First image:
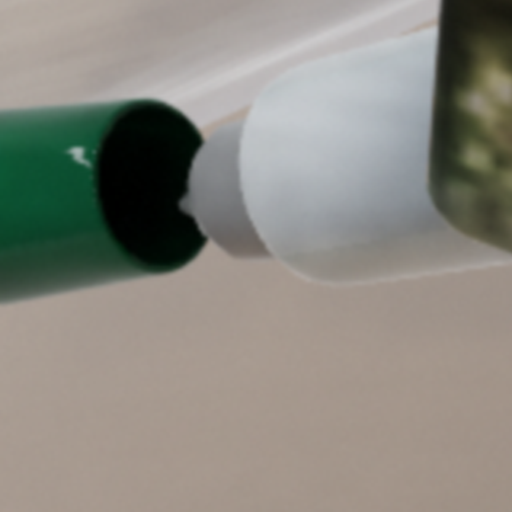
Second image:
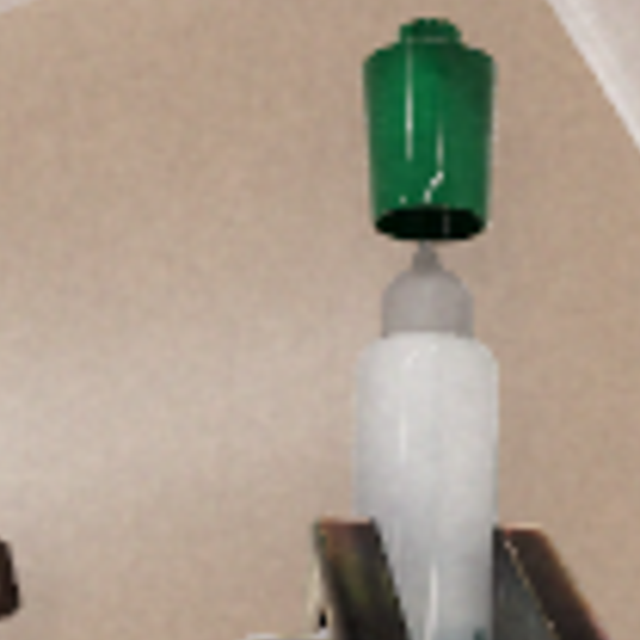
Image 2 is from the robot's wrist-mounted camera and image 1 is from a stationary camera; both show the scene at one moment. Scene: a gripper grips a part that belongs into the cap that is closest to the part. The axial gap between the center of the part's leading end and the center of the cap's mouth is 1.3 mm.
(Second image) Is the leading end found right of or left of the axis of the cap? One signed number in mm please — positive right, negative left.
0

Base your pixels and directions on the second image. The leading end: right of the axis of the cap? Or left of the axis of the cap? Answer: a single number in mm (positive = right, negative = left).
0

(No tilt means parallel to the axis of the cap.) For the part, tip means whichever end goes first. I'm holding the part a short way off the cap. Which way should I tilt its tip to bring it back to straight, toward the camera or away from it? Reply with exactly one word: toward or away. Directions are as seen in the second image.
toward

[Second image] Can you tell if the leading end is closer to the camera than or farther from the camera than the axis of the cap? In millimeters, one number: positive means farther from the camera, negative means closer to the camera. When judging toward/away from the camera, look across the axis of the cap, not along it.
2

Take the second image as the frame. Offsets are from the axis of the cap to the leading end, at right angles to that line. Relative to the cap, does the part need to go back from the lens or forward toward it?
Forward toward the lens, 2 mm.
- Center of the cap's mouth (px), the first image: (158, 186)
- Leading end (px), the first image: (183, 205)
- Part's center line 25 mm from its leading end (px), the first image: (406, 158)
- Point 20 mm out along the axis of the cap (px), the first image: (340, 161)
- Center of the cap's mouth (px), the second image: (430, 225)
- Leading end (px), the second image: (426, 240)
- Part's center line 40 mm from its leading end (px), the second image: (424, 552)
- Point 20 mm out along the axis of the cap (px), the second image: (429, 379)
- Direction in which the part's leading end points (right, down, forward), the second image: [0.06, -0.97, 0.25]
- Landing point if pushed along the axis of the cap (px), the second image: (426, 230)
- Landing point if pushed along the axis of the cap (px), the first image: (172, 206)

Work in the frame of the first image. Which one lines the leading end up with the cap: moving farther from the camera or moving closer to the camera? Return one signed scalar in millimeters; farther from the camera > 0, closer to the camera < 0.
-1

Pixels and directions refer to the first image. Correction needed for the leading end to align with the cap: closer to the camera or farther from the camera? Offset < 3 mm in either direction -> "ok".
ok

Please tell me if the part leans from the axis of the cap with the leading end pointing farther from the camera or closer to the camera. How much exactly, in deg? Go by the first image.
Farther, 3°

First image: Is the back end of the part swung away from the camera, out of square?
No
